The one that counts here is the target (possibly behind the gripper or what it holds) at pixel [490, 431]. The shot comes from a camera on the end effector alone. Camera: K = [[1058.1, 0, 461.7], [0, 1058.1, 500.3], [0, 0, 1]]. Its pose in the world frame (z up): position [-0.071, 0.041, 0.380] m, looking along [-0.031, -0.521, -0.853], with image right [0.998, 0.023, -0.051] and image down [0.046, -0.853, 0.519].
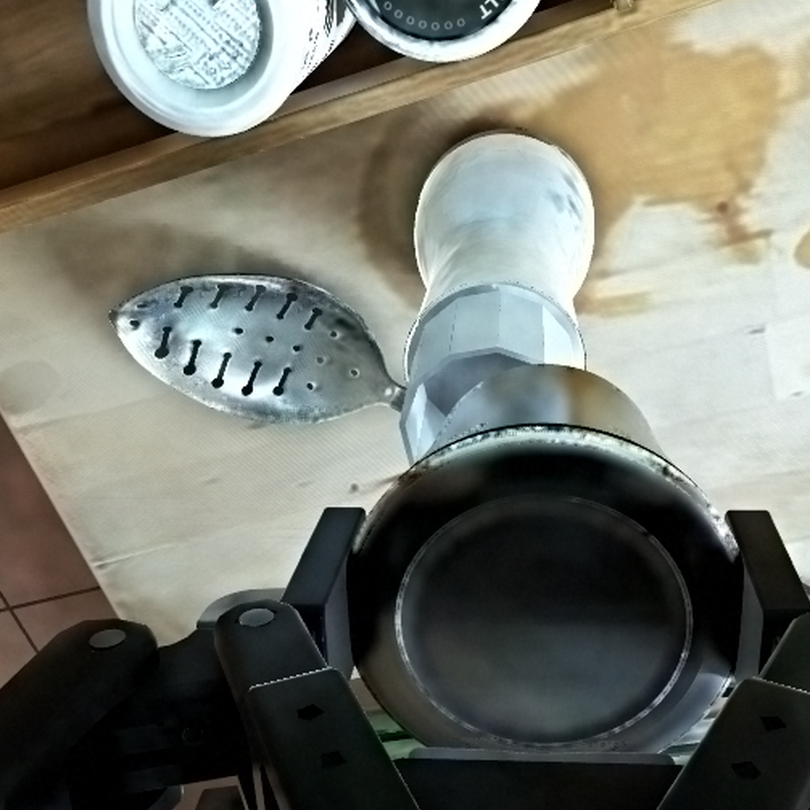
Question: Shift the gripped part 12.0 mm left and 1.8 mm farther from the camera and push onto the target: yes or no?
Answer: No. Tilt the gripped part's rear end 6.4° farther from the camera, pivoting on its leading end. Then make that move, and push it straight on.

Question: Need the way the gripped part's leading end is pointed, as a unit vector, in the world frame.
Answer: [0.03, -0.11, -0.99]

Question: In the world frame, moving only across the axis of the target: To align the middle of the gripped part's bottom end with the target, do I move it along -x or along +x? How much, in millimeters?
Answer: 11.9 mm -x

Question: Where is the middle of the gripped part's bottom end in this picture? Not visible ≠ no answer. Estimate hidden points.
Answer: x=544, y=471

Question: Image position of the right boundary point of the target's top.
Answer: x=581, y=432

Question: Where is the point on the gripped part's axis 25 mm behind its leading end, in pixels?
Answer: x=543, y=524

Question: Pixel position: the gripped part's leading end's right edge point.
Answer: x=659, y=474

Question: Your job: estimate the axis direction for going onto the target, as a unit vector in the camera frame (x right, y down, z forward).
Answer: [0.05, -0.52, 0.85]

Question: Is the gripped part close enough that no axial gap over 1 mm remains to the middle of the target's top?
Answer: No

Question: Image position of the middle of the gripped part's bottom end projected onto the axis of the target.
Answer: x=487, y=478

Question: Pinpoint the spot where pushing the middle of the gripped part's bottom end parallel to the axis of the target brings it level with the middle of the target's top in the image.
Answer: x=543, y=425
